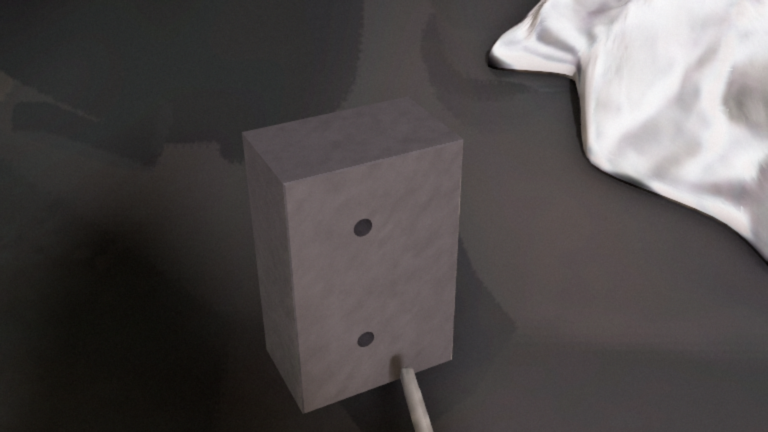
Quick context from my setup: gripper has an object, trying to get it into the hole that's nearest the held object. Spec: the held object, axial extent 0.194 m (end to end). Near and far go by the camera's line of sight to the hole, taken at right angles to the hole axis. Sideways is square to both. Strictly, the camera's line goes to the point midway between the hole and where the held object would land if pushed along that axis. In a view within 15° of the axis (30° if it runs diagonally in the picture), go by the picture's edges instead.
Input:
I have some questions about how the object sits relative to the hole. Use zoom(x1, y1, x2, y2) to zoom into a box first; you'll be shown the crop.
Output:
zoom(350, 272, 510, 432)
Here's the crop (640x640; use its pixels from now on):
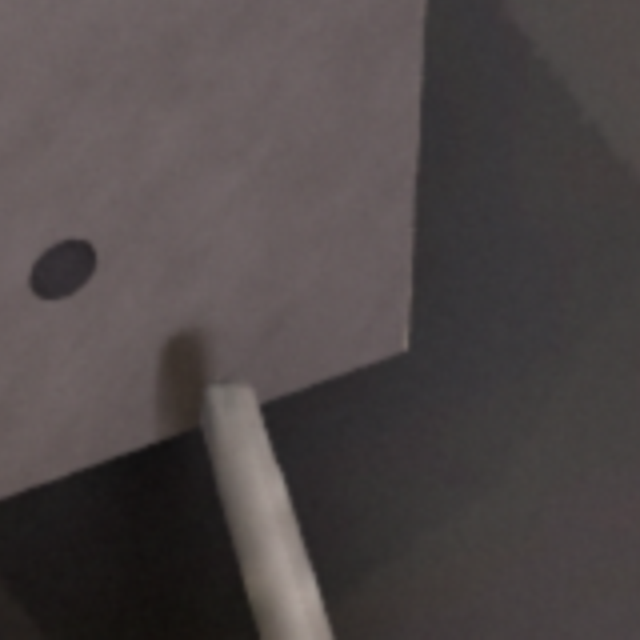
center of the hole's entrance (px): [63, 269]
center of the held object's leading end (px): [222, 391]
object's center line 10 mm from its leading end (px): [251, 487]
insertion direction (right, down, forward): [-0.45, -0.47, 0.76]
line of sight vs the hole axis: 47°
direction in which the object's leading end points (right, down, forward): [-0.18, -0.51, 0.84]
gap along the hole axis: 18 mm
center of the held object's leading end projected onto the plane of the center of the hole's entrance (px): [110, 244]
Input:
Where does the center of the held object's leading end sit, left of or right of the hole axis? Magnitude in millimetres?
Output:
4 mm right
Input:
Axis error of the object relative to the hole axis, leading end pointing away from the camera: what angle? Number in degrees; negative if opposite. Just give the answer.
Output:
8
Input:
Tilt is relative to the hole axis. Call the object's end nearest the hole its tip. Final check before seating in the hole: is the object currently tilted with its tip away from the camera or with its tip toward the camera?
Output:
It is tilted with its tip 8° away from the camera.
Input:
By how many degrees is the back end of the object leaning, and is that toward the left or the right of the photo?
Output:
14°, toward the left.
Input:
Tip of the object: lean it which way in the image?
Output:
Left
